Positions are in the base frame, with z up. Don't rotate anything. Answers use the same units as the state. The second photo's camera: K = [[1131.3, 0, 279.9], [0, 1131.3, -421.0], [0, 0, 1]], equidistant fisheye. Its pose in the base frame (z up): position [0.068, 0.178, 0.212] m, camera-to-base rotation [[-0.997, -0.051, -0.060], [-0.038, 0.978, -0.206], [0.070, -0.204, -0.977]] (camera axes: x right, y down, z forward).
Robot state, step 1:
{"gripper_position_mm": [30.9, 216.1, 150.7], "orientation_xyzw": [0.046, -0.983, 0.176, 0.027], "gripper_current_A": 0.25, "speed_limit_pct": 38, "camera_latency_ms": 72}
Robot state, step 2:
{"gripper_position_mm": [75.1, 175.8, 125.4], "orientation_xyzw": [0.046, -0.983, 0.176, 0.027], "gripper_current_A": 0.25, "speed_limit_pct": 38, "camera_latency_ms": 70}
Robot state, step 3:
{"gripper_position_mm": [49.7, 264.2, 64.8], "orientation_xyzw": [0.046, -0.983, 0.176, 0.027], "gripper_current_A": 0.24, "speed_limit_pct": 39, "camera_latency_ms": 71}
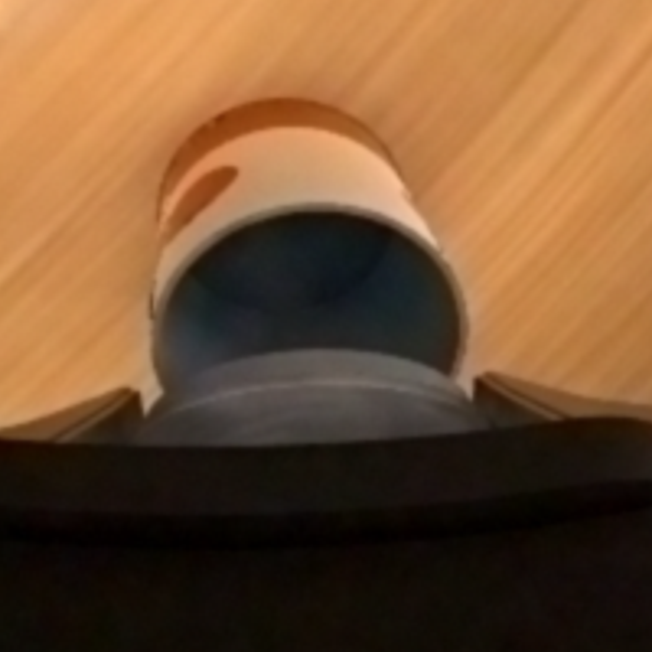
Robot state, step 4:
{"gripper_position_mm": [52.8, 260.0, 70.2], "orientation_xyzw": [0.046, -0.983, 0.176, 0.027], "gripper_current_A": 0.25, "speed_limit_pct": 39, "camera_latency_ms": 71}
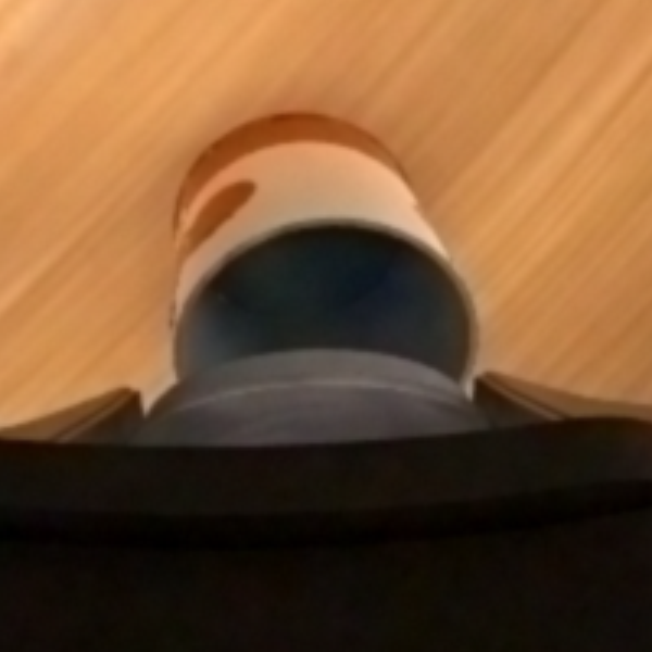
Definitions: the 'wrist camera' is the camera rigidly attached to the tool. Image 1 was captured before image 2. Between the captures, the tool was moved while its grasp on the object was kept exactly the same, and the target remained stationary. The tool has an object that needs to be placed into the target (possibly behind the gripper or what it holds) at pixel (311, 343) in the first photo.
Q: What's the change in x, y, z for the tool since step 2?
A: [-22.3, 84.2, -55.2]
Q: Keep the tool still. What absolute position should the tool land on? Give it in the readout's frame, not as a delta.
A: [52.8, 260.0, 70.2]
